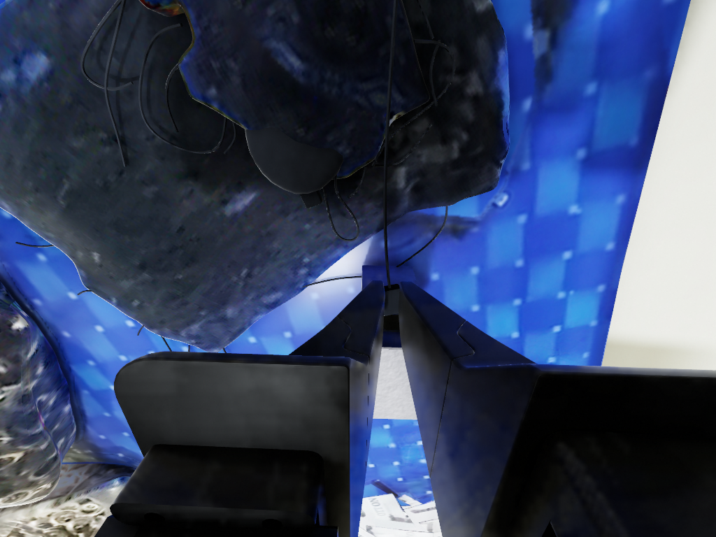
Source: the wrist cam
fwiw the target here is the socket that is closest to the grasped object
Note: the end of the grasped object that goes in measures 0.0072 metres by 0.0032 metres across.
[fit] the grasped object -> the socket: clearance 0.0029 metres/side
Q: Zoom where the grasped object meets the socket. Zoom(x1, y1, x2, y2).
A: zoom(320, 220, 470, 370)
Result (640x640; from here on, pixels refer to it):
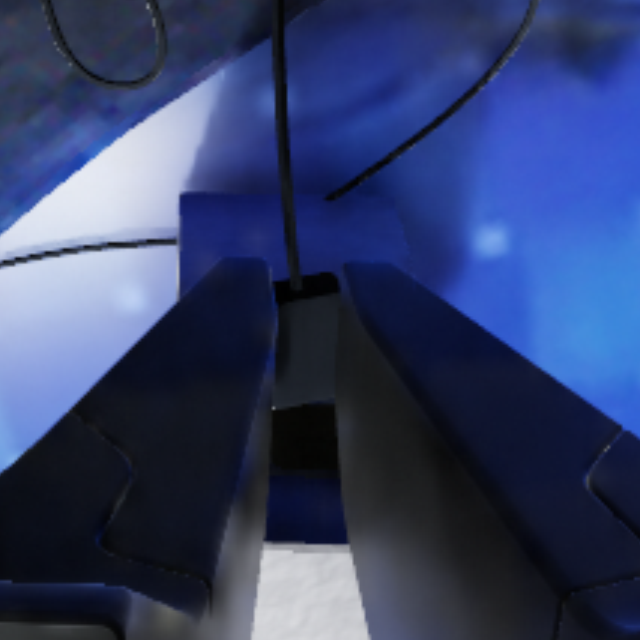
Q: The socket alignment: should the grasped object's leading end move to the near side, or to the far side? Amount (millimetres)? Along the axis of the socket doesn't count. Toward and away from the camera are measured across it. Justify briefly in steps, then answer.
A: Leading end at (299, 395), socket at (336, 436)
Gap along the axis ≈ 5.3 mm
Pushed straight in, it lands at (295, 444)
Its miss has a component of 12.5 px to the near side
Scale that way ≈ 7.19 px/mm
Offset = 12.5 / 7.19 = 1.7 mm
Answer: 1.7 mm to the far side
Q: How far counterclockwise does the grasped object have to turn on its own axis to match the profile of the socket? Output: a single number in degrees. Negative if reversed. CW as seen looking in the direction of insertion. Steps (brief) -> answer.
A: Across its leading end, its midline runs from (262, 403) to (336, 387)
Matched to the socket, that would run from (259, 394) to (340, 396)
So it's rolled about 21° counterclockwise
Answer: -21
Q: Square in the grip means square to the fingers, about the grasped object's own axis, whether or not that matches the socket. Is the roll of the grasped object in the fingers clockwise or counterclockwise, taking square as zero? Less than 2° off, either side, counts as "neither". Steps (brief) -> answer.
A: Across its leading end, its midline runs from (262, 403) to (336, 387)
Square in the fingers, that would run from (259, 394) to (340, 396)
So it's rolled about 22° counterclockwise
Answer: Counterclockwise
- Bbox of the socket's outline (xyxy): [263, 403, 415, 470]
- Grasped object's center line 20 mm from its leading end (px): (314, 188)
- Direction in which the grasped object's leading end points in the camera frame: [-0.01, 0.88, 0.47]
